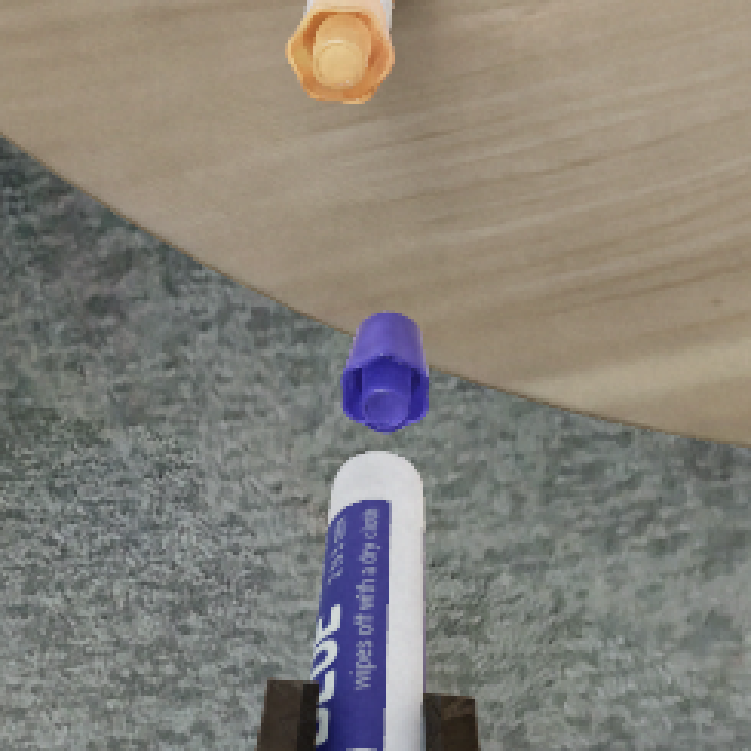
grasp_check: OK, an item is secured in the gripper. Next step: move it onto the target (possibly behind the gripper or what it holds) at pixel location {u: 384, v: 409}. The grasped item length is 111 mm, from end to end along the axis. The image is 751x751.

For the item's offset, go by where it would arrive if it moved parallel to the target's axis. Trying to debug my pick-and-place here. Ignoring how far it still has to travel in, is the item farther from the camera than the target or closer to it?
Farther
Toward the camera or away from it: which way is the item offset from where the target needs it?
Away
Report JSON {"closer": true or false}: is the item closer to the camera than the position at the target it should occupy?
{"closer": false}
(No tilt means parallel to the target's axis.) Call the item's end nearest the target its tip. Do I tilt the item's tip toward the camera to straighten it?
Yes.
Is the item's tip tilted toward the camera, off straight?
No.
